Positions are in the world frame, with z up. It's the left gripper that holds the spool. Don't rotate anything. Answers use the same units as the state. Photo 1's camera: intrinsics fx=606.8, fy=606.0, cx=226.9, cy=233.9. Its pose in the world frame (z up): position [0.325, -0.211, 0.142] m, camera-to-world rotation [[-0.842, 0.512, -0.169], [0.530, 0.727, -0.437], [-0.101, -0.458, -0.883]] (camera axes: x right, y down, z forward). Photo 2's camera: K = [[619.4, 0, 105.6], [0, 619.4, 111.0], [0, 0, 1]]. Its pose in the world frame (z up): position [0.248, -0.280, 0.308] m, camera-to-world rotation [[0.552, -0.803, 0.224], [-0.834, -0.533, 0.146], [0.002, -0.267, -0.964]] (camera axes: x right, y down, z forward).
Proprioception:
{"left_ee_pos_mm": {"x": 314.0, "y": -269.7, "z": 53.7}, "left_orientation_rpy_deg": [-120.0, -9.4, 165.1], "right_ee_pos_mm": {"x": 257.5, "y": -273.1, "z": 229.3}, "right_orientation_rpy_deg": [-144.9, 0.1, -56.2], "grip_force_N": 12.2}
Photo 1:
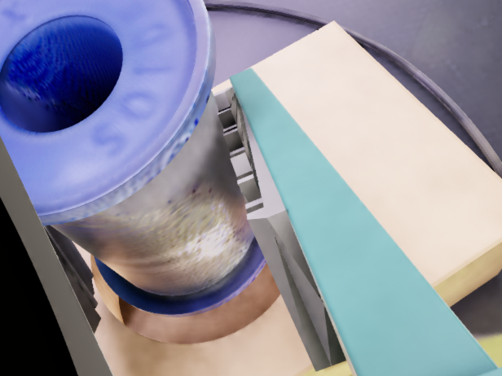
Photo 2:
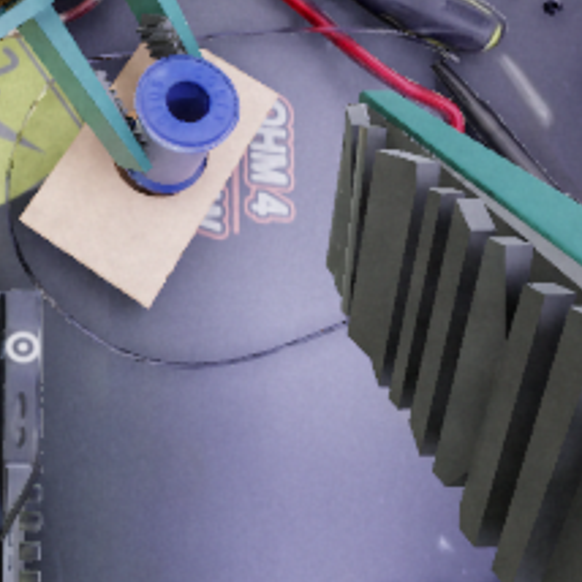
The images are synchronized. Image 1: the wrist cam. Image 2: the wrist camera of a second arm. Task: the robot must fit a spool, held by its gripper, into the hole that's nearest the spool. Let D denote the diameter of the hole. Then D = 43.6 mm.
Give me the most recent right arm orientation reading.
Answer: [-144.9, 0.1, -56.2]

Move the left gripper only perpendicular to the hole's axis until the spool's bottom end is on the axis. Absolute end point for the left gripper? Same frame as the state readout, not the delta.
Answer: {"x": 314.4, "y": -267.1, "z": 53.7}

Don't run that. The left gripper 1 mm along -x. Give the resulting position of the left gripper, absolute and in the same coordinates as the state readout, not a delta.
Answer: {"x": 313.0, "y": -269.7, "z": 53.7}
